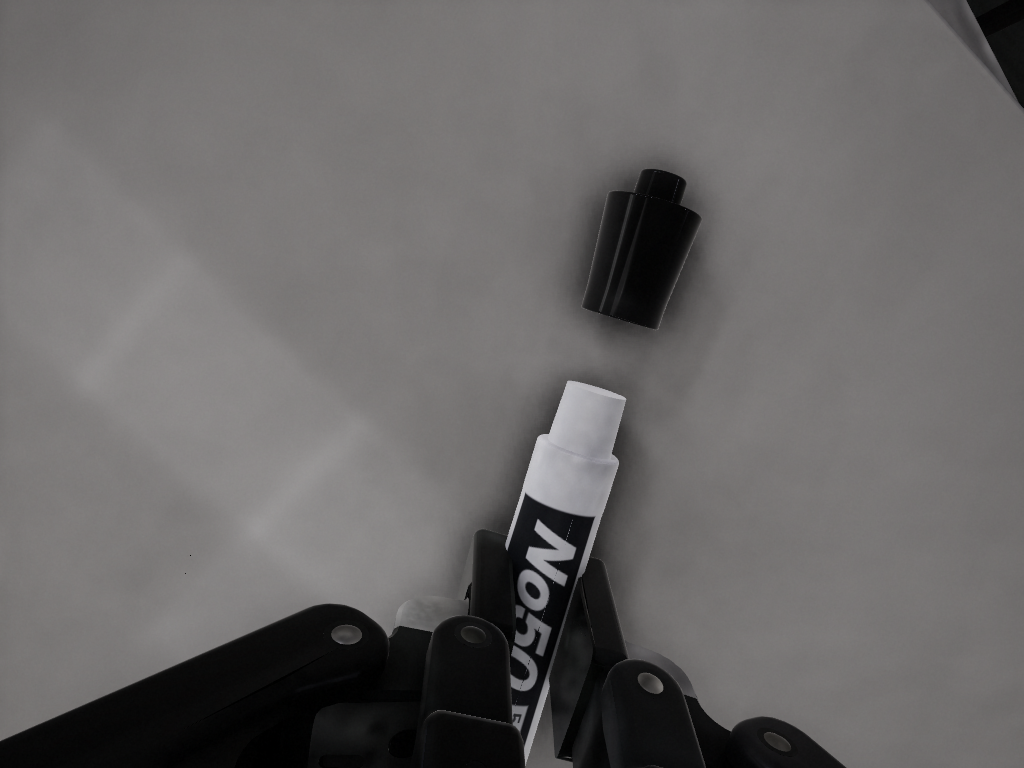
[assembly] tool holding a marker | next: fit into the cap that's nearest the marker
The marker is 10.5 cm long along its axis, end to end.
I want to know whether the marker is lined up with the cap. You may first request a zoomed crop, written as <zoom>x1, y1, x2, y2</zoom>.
<zoom>520, 230, 900, 610</zoom>
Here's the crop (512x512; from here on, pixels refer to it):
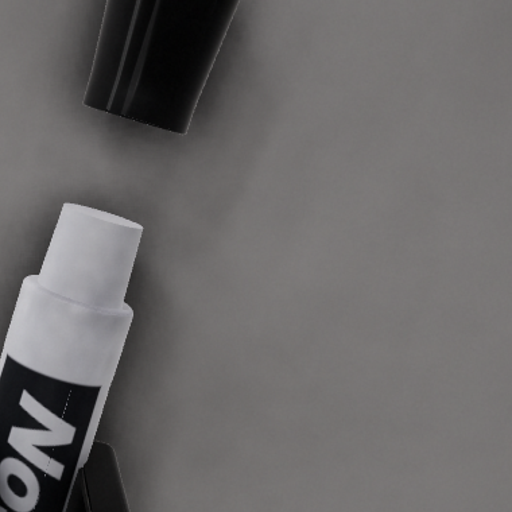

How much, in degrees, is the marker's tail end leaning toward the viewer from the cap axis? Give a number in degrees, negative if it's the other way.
0

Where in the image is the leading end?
[103, 215]

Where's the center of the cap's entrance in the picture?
[133, 120]

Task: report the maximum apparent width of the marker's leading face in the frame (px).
83

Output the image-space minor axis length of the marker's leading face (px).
8

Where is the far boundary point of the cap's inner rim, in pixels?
[133, 119]

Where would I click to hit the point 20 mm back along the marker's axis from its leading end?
[63, 343]

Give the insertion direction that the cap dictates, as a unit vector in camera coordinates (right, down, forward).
[0.28, -0.95, -0.13]

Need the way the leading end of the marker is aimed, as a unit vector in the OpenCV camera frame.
[0.28, -0.95, -0.13]

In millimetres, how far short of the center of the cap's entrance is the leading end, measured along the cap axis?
14.5 mm

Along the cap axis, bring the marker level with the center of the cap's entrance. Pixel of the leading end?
[133, 120]

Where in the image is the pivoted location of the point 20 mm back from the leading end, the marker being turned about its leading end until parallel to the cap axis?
[63, 343]
